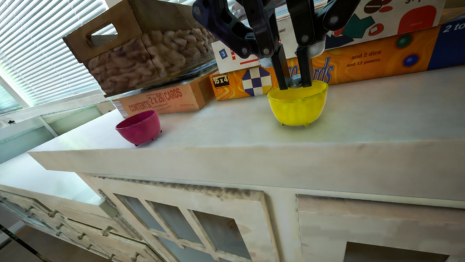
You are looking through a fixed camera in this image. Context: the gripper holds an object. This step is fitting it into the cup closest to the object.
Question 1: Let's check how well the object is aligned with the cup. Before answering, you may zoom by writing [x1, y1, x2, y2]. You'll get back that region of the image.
[240, 30, 360, 150]
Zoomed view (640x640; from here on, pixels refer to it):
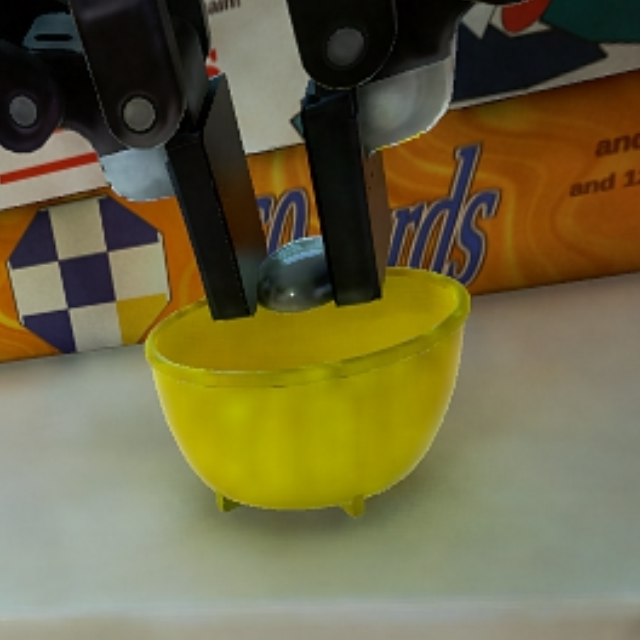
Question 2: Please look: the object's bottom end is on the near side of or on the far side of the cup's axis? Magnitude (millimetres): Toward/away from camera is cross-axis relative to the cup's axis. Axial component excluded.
near side, 1 mm
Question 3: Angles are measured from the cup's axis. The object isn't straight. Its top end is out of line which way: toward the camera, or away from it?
toward
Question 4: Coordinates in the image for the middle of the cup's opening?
(295, 315)
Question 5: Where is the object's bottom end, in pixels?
(307, 289)
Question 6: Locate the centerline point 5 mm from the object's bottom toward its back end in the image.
(302, 267)
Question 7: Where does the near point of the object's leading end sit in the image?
(310, 317)
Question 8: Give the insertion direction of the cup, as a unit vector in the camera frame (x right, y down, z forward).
[0.26, 0.84, 0.48]
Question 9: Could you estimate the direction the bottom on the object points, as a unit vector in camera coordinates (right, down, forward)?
[0.45, 0.63, 0.64]
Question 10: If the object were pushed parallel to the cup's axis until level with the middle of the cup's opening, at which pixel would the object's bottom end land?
(308, 314)
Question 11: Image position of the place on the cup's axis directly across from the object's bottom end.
(293, 290)
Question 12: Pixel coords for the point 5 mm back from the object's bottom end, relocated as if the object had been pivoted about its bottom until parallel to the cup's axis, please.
(305, 263)
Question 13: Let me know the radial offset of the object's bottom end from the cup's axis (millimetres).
2 mm
